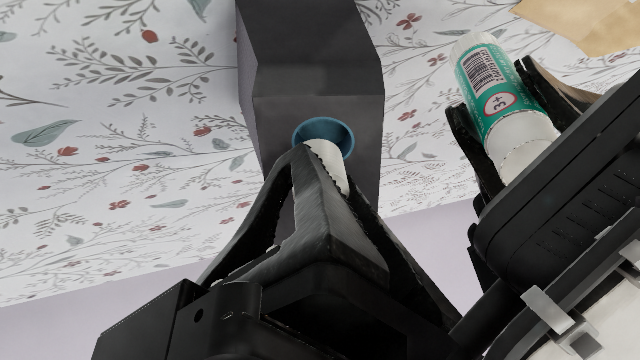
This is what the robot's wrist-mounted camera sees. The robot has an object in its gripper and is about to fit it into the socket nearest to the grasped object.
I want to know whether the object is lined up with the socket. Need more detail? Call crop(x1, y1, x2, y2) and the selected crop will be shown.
crop(280, 80, 400, 200)
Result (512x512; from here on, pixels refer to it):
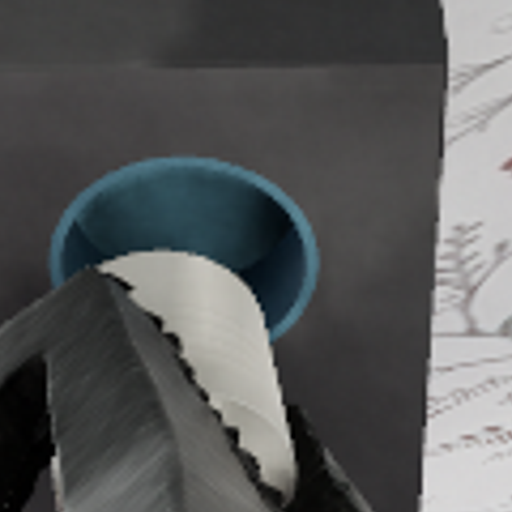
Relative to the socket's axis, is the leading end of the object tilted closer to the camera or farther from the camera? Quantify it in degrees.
farther, 5°
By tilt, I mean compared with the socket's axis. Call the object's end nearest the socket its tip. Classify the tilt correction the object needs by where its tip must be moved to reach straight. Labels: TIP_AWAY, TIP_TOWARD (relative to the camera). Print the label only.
TIP_TOWARD
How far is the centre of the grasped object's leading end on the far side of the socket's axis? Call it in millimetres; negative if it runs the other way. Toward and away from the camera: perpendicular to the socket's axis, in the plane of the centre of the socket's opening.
-4.7
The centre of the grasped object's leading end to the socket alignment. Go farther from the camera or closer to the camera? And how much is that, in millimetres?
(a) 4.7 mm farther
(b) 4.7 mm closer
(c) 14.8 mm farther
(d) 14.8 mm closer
a
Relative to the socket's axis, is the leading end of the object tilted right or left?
left
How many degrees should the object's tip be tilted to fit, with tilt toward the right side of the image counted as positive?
6°
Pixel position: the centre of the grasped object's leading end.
(154, 343)
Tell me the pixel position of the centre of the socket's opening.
(183, 266)
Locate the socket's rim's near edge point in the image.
(186, 166)
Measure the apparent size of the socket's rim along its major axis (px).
245 px
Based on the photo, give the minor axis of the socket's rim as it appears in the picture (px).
190 px
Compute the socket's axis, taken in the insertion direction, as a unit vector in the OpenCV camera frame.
[0.02, -0.68, 0.73]
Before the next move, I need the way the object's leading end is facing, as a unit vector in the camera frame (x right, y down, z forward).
[-0.09, -0.61, 0.79]
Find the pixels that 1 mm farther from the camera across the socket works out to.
8.2
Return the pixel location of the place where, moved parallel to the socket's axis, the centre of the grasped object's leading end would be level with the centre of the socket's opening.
(158, 227)
